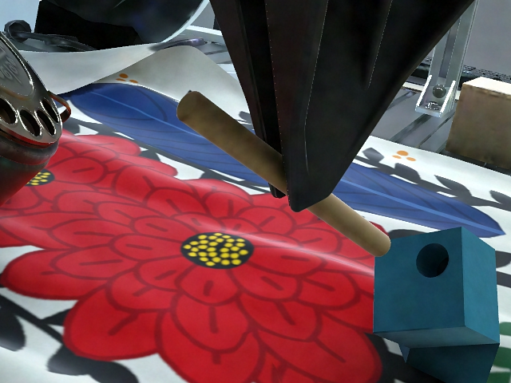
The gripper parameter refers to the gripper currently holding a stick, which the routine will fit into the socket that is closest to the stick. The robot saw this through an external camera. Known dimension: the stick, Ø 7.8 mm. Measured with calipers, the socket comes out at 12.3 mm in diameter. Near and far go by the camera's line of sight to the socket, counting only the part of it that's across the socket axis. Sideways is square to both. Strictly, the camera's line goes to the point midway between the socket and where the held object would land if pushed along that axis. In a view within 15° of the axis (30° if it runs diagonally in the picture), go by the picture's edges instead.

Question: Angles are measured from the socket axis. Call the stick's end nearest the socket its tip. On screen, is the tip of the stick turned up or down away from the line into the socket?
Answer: down
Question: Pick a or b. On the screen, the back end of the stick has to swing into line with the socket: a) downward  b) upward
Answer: a
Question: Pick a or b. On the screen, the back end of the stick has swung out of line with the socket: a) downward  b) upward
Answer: b
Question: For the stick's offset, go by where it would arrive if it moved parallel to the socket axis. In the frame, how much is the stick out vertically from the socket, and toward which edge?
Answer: 4 mm, toward the bottom edge
